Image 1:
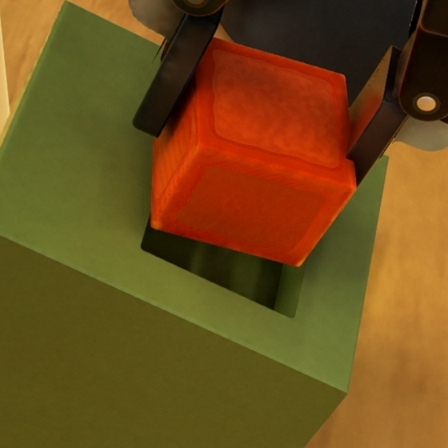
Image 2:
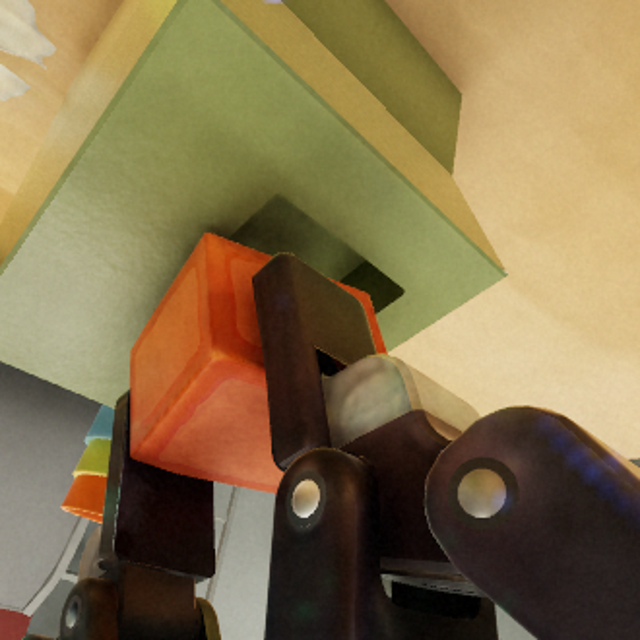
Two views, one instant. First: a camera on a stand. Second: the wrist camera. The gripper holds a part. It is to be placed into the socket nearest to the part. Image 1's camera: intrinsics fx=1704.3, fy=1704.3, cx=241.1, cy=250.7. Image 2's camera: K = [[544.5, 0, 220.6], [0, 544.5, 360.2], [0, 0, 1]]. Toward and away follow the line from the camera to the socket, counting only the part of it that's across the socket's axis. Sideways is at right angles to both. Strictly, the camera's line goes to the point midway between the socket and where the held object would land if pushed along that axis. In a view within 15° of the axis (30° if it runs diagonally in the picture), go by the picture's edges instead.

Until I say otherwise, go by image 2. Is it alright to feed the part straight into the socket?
No. Swing the part's back end 2.8° towards the camera, pivoting on its leading end. Roll it 12.4° clockwise, as seen from its back end. Shift the part 7.6 mm right. Then guide it straight in.
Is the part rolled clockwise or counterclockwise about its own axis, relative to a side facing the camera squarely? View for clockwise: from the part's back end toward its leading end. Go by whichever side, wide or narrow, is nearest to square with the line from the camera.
Clockwise
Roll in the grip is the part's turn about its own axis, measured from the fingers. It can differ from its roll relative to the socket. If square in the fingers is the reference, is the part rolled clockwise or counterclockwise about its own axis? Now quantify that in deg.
Counterclockwise, 12.0°
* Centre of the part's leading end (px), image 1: [225, 186]
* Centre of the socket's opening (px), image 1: [232, 226]
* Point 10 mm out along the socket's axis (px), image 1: [250, 199]
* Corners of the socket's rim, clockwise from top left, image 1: [173, 137], [318, 206], [294, 320], [138, 248]
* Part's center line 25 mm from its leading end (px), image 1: [269, 117]
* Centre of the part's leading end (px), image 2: [244, 322]
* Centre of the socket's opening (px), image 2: [278, 302]
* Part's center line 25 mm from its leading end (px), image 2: [255, 423]
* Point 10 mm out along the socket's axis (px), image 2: [282, 335]
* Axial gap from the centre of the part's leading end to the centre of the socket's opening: 5.4 mm
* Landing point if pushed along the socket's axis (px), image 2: [243, 304]
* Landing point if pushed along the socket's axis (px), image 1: [216, 201]
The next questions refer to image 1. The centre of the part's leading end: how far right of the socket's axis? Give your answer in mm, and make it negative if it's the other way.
-6.4
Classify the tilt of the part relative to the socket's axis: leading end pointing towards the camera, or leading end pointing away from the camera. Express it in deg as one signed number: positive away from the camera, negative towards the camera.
+3.0
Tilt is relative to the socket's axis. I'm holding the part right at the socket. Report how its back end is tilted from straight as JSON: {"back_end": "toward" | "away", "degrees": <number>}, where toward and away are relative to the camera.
{"back_end": "toward", "degrees": 3.0}
